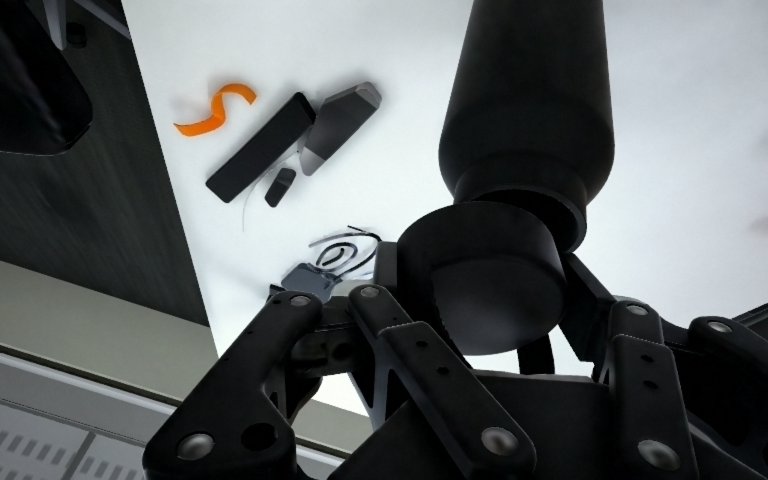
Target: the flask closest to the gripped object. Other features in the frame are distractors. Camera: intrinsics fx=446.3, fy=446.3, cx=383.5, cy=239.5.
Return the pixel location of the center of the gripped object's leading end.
[471, 260]
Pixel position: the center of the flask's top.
[515, 230]
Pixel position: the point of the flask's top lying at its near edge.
[523, 183]
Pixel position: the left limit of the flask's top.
[448, 222]
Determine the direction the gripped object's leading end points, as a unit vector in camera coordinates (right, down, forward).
[0.04, -0.71, 0.70]
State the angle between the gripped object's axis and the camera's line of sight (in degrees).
49°
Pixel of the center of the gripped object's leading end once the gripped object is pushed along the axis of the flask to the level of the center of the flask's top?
[477, 222]
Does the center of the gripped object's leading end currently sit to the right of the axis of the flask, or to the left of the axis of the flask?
left
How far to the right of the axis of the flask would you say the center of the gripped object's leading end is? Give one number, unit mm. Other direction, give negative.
-14.8
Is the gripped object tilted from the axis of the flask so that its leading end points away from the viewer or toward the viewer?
away
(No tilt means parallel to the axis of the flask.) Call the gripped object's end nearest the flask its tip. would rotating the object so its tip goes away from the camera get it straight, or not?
no
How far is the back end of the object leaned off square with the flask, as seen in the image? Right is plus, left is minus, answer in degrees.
12°
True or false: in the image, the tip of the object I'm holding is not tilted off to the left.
False
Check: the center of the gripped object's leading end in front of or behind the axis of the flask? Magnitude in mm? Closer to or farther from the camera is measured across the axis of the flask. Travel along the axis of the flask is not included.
in front, 2.4 mm
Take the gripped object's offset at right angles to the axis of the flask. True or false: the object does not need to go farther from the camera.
False
